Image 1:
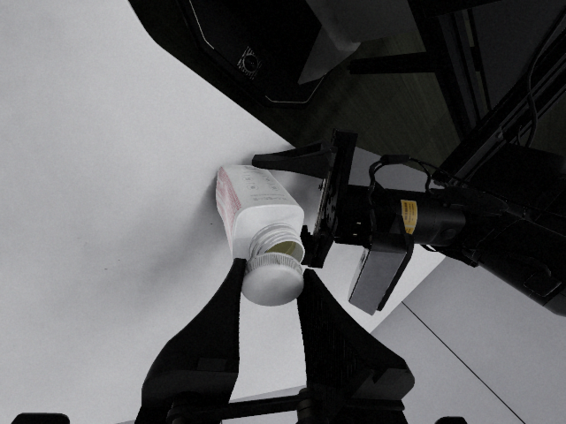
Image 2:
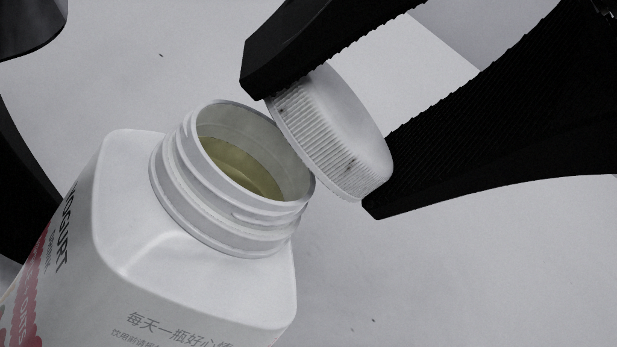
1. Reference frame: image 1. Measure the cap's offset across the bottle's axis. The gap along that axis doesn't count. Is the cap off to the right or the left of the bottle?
It's off to the left.

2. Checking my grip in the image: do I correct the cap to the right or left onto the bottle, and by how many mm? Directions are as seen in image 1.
Right, 11 mm

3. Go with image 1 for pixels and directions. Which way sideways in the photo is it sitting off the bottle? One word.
left

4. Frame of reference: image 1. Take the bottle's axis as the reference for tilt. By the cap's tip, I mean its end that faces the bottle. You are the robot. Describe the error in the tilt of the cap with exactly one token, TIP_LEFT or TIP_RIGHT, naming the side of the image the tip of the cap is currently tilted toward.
TIP_RIGHT

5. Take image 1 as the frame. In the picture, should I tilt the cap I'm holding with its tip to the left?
Yes
